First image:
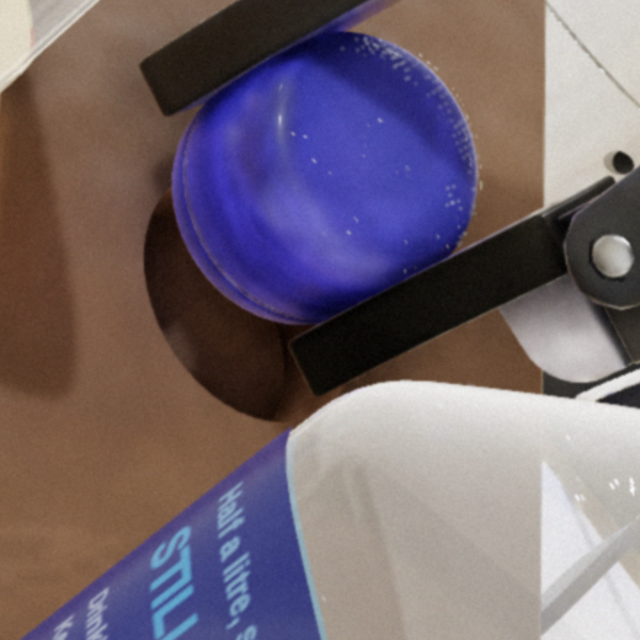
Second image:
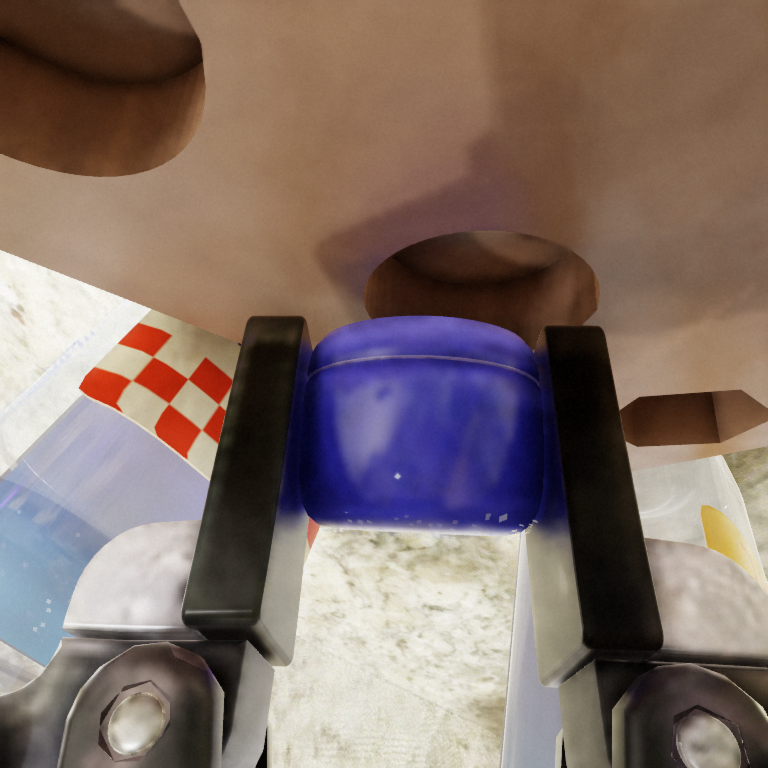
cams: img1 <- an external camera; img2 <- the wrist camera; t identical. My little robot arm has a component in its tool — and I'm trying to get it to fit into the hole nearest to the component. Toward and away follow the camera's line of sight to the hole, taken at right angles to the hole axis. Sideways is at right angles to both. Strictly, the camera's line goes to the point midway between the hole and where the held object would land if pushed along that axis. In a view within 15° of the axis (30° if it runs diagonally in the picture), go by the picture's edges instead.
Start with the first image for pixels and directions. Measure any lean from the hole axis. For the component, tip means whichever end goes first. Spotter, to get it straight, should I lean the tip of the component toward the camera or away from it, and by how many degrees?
Toward the camera, 10.2°
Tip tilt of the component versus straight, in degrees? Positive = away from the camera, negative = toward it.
+10.2°
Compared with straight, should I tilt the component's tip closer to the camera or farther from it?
Closer to the camera.
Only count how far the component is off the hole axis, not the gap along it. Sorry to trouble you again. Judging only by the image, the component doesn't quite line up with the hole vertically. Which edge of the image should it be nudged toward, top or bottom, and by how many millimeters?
Bottom, 7 mm
